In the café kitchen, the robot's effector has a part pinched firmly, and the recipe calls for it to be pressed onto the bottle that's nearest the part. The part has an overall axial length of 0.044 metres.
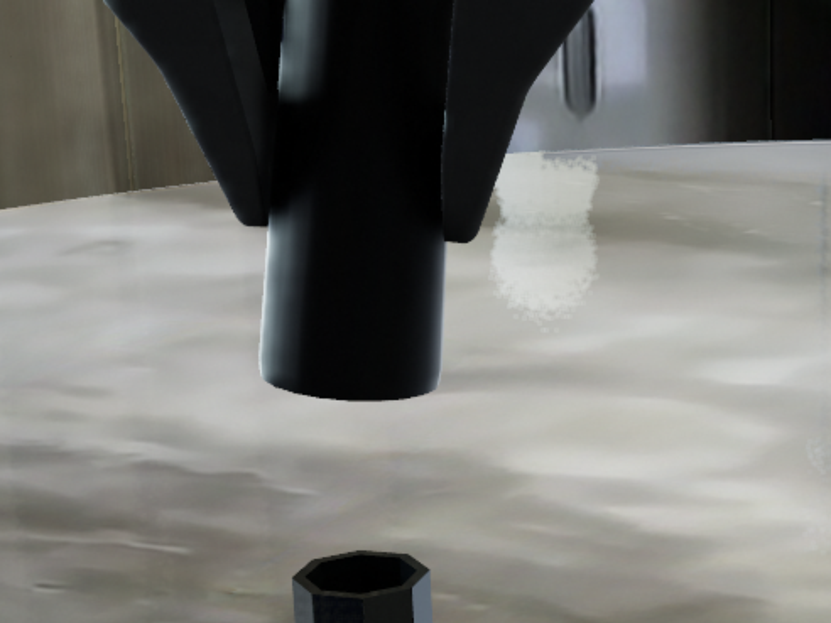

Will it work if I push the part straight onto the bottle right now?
Not yet. Swing the part's back end 6° left, pivoting on its bottom. Then guide it straight on.
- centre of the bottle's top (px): (361, 573)
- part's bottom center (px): (349, 377)
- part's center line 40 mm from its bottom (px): (369, 21)
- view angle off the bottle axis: 70°
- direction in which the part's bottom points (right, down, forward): [-0.06, 0.95, 0.30]
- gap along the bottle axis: 23.6 mm
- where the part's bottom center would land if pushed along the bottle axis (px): (362, 572)
